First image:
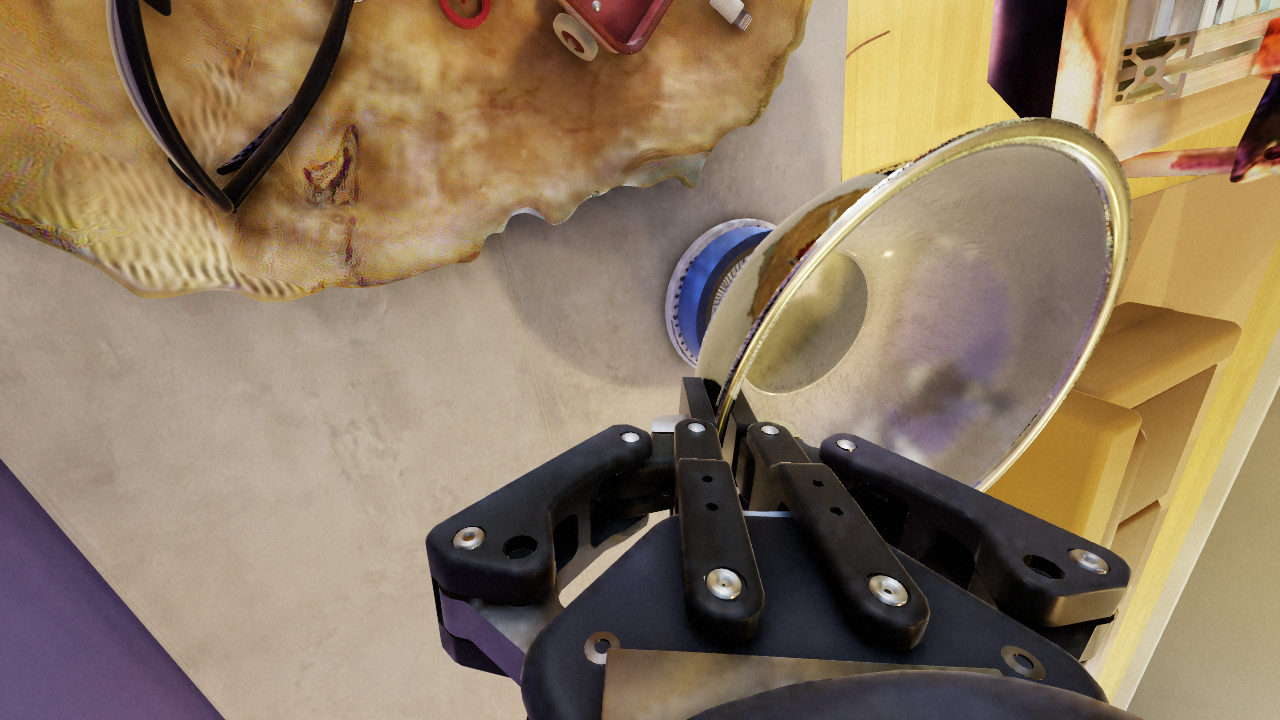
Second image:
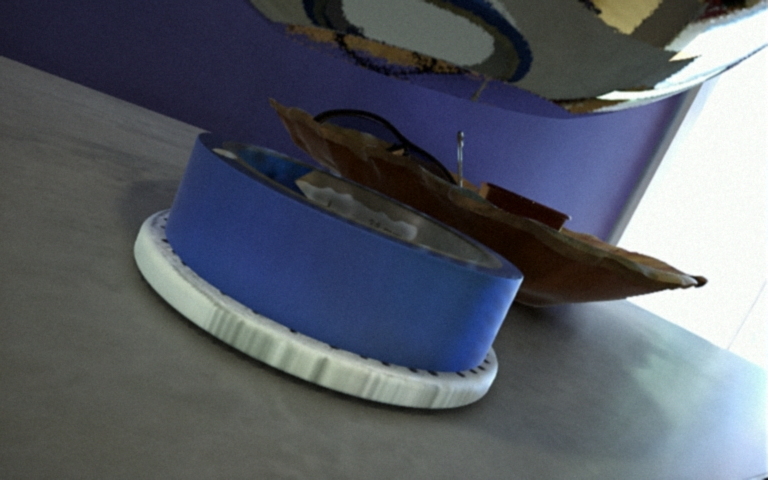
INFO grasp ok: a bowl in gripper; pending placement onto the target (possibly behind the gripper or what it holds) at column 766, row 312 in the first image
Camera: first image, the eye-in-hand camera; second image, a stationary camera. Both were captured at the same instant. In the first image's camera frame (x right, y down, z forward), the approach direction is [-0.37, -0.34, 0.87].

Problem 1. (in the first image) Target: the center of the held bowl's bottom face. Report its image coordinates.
(803, 326)
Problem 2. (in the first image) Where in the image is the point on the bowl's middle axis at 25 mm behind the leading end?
(837, 347)
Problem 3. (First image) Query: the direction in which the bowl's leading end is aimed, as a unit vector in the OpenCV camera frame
[-0.36, -0.46, 0.81]
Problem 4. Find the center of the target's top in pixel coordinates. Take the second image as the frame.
(367, 200)
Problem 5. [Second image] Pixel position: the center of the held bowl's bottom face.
(421, 75)
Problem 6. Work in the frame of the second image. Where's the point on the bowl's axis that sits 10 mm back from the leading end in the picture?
(432, 38)
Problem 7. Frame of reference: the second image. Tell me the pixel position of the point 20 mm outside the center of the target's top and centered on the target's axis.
(396, 133)
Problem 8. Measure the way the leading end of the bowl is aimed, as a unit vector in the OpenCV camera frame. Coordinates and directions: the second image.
[-0.28, 0.93, 0.23]
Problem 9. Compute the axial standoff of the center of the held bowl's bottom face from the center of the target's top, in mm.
37.4
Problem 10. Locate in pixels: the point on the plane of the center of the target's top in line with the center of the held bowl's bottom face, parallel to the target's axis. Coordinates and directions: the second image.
(368, 199)
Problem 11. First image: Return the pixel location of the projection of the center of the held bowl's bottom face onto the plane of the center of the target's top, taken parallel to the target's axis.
(760, 309)
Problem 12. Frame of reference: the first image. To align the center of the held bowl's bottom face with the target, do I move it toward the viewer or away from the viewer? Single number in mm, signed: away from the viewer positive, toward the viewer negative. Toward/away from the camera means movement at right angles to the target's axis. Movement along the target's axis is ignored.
+4.6
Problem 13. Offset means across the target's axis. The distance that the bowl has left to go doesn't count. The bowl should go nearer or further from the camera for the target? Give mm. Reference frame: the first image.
Further, 4.6 mm.
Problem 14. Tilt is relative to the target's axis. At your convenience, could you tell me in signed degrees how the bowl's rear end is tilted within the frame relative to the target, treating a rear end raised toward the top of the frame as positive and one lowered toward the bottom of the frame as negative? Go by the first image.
-7°
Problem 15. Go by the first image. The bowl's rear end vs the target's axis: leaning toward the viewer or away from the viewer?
Away
